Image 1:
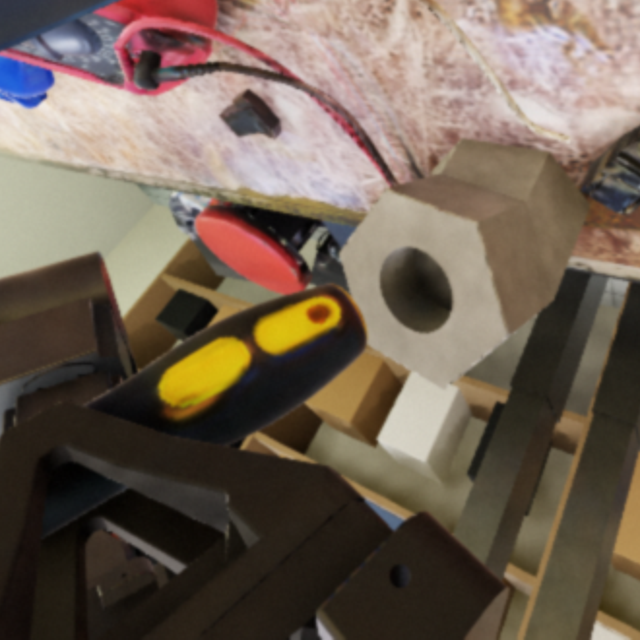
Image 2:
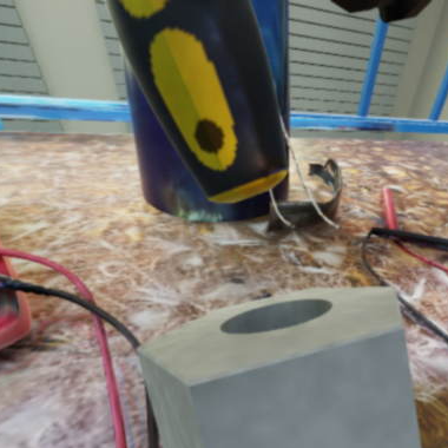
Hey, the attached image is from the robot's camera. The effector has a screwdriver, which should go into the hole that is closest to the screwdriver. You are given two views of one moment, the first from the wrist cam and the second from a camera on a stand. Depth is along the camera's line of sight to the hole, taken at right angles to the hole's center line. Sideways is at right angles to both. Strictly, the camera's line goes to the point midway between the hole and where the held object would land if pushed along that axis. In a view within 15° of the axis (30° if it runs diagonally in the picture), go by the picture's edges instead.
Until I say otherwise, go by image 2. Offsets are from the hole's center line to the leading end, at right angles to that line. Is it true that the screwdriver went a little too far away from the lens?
Yes
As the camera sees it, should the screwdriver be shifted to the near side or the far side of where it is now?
the near side
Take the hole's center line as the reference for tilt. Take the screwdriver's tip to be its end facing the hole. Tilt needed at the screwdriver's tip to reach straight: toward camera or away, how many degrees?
Toward, 13.6°
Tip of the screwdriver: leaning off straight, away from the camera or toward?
Away
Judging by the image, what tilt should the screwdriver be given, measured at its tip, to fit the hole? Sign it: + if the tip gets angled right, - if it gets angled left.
-9.9°
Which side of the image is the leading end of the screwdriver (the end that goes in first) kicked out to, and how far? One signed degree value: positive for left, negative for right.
-9.9°
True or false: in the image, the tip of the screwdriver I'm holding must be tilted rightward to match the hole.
False
